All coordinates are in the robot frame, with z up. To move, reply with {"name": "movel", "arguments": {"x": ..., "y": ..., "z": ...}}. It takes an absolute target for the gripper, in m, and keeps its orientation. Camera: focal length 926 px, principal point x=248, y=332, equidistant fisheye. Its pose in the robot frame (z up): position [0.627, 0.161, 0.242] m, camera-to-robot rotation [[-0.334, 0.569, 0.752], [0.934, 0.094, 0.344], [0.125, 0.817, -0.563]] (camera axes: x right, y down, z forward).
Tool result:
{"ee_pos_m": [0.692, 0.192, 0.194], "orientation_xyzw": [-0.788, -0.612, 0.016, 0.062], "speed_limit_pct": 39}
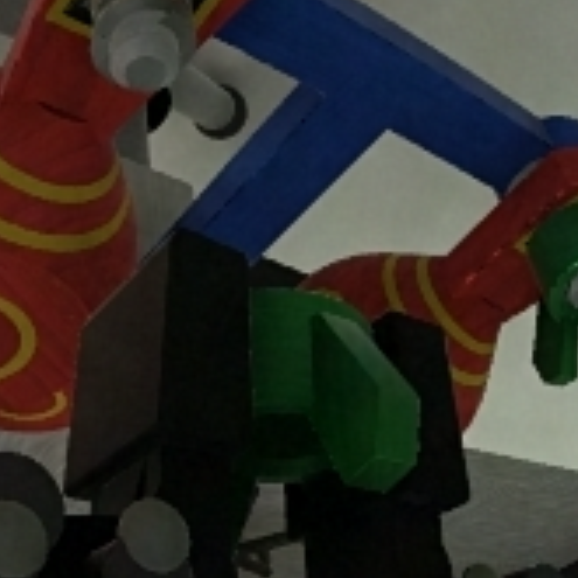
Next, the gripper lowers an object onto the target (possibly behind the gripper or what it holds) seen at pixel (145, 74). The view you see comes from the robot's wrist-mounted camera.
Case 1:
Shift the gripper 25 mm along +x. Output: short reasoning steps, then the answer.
Now at [0.692, 0.192, 0.194]
Move by [0.025, 0.000, 0.000]
x: 0.692 + 0.025 = 0.717
y: 0.192 + 0.000 = 0.192
z: 0.194 + 0.000 = 0.194
So: {"name": "movel", "arguments": {"x": 0.717, "y": 0.192, "z": 0.194}}
